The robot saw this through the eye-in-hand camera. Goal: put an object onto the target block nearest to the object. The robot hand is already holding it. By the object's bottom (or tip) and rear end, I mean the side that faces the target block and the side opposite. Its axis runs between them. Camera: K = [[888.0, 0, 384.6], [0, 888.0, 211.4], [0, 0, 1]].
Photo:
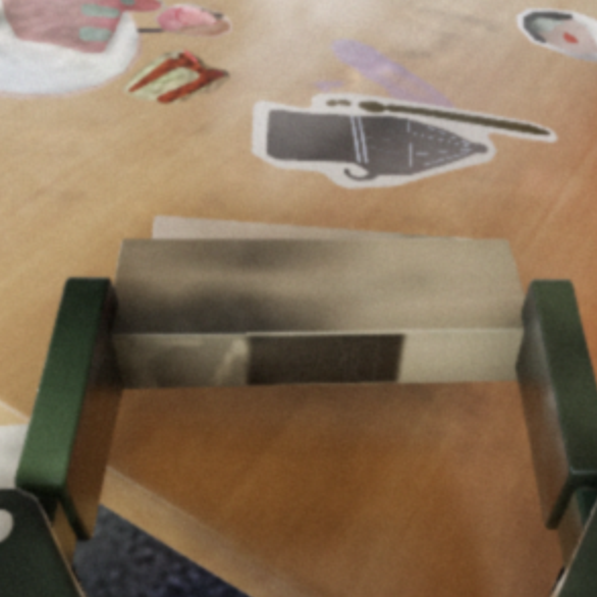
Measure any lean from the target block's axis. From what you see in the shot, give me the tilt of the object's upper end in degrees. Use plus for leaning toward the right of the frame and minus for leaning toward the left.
-4.6°

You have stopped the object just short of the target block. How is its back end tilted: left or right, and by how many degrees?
Left, 4.6°

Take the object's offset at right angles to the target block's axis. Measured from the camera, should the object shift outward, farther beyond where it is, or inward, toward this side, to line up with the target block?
Outward

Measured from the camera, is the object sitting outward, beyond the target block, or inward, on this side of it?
Inward

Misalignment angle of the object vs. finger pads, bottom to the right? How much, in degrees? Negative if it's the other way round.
-2.2

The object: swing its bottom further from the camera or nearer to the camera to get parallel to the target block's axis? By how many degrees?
1.5 degrees nearer

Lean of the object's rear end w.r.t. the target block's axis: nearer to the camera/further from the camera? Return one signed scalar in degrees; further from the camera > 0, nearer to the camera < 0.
-1.5

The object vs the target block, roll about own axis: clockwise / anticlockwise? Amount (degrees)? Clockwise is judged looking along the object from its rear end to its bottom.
0.8 degrees anticlockwise

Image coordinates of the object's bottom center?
(320, 336)

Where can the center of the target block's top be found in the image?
(321, 261)

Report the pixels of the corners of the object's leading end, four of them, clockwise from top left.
(128, 292), (495, 290), (521, 382), (112, 391)

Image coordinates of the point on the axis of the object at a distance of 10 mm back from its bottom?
(322, 300)

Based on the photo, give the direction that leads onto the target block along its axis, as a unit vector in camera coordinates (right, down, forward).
[-0.18, 0.77, 0.61]

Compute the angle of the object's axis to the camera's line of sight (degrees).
42.1

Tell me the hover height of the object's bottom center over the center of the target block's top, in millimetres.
6.2

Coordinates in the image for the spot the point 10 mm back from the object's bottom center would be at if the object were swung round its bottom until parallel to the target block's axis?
(327, 299)

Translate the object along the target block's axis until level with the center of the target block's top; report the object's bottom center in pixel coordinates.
(315, 357)
